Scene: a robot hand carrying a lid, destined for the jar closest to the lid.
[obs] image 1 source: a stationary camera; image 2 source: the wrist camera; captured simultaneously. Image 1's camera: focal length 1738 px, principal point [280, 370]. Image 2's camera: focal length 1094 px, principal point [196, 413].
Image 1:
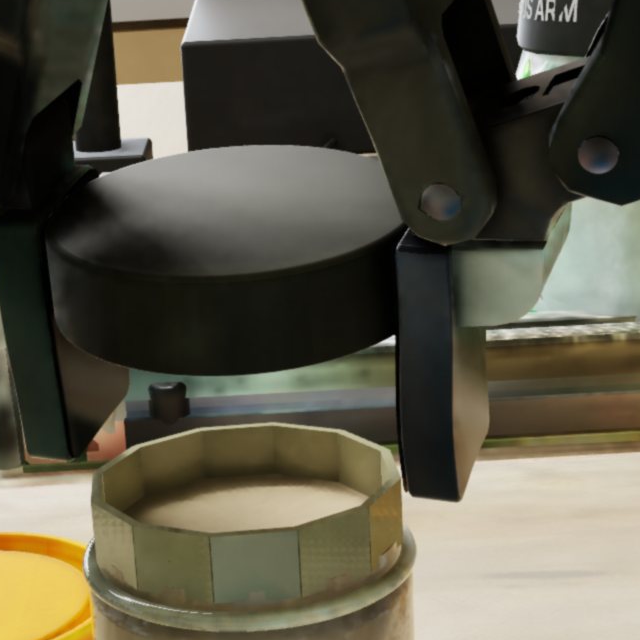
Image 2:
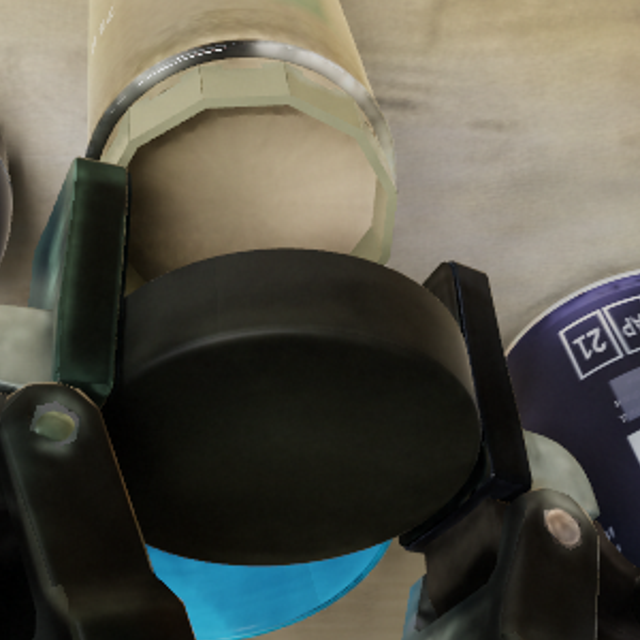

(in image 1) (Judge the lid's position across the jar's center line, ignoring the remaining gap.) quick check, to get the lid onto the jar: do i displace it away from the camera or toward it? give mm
away from the camera, 4.9 mm

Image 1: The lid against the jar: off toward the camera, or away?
toward the camera

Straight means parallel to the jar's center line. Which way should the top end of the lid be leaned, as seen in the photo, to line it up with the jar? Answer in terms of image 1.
Right

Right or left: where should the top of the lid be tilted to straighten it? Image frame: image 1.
right

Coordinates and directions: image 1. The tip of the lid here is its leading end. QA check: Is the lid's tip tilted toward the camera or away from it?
The tip is tilted 8° away from the camera.

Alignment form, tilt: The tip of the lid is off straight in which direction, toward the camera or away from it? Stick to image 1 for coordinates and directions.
The tip is off straight by 8° away from the camera.

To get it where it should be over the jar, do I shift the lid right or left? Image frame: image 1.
left
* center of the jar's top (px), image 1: [244, 474]
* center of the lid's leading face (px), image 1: [243, 297]
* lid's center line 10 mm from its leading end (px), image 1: [236, 227]
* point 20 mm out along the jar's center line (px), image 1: [235, 339]
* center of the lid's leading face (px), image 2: [270, 385]
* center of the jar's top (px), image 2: [245, 232]
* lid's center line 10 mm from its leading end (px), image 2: [274, 447]
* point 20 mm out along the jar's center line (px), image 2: [257, 320]
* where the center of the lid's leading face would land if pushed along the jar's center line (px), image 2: [253, 260]
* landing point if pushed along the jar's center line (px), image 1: [254, 486]

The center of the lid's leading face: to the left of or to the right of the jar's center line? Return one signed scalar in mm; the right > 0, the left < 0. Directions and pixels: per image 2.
+0.6
